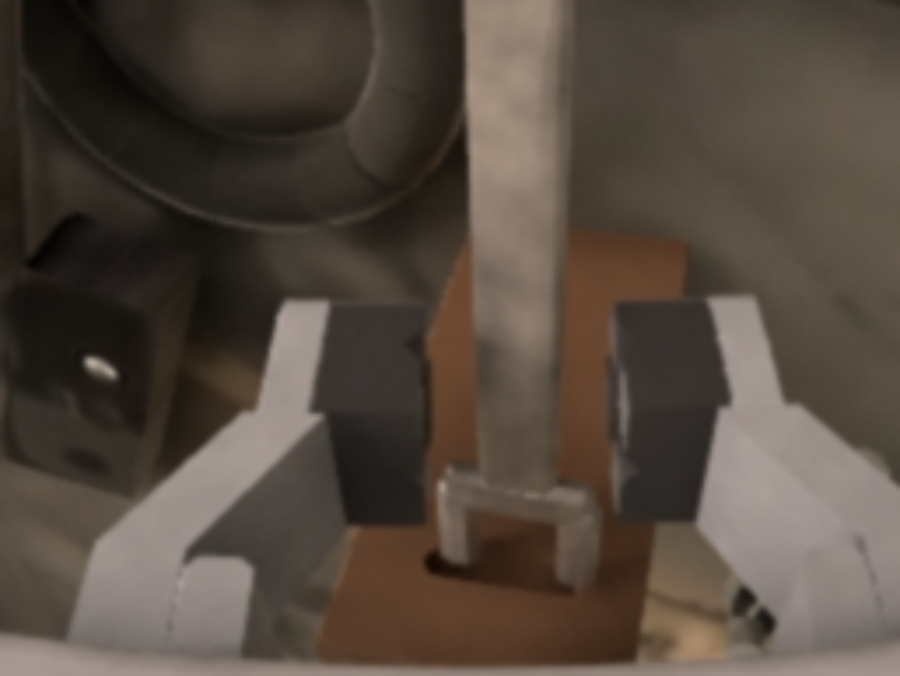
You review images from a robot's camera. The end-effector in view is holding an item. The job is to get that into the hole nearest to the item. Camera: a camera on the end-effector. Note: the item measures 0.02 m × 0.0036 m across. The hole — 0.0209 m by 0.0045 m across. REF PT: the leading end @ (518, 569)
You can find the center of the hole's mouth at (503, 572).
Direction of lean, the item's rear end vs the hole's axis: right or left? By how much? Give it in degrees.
1° right
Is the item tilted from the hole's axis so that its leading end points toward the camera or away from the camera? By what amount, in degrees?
0°
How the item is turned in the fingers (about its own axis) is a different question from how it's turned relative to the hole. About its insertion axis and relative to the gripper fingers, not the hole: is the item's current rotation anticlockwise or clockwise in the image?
clockwise
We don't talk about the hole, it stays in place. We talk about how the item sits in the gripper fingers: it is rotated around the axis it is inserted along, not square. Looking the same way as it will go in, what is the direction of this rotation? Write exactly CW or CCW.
CW
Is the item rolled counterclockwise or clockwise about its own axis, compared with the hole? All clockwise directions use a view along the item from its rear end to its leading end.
clockwise
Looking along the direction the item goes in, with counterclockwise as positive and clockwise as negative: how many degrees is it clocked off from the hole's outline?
-2°
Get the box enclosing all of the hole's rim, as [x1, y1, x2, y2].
[423, 547, 584, 596]
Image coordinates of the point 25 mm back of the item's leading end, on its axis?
(518, 445)
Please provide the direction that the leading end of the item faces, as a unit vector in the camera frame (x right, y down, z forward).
[0.00, 0.85, 0.53]
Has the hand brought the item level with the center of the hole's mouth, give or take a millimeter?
yes
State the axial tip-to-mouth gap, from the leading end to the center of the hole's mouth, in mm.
1
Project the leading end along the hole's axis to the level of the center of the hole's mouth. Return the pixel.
(518, 572)
